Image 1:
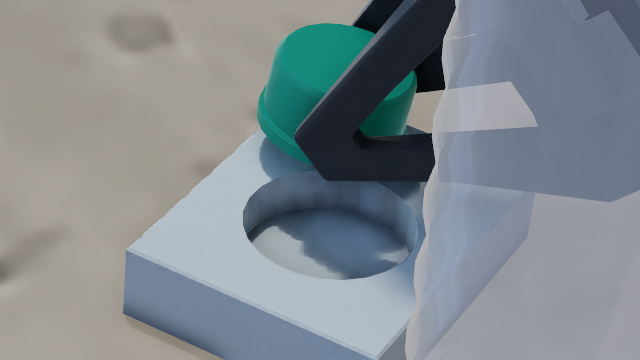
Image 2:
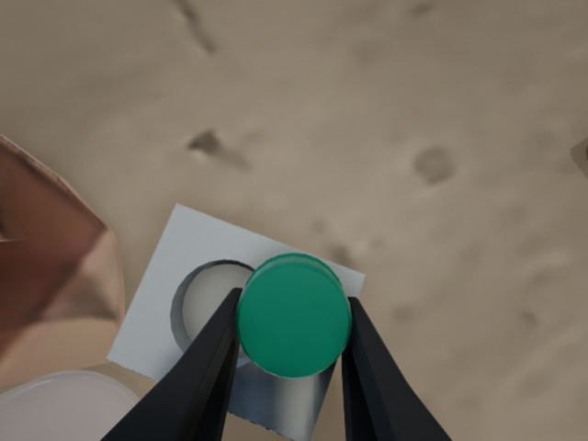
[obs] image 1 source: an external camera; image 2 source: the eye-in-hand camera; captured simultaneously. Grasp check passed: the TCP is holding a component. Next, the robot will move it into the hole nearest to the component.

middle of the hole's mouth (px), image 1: (330, 223)
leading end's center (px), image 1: (330, 124)
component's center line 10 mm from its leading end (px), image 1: (339, 91)
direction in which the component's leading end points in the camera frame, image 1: [-0.22, 0.78, 0.59]
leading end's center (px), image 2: (293, 303)
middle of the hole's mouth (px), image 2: (223, 313)
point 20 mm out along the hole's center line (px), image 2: (205, 325)
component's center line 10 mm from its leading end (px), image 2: (293, 312)
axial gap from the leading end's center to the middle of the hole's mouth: 8.4 mm
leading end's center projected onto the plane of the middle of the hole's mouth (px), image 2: (294, 300)
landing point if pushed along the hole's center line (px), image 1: (327, 152)

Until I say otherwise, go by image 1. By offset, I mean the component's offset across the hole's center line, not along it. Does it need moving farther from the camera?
No.

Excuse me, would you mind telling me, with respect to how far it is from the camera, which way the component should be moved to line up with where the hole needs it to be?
Nearer the camera

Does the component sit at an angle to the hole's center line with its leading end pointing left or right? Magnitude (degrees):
left, 8 degrees

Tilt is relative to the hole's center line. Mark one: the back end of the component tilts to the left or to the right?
right

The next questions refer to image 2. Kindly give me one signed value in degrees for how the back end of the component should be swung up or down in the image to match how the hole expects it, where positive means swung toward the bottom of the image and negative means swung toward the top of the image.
-7°
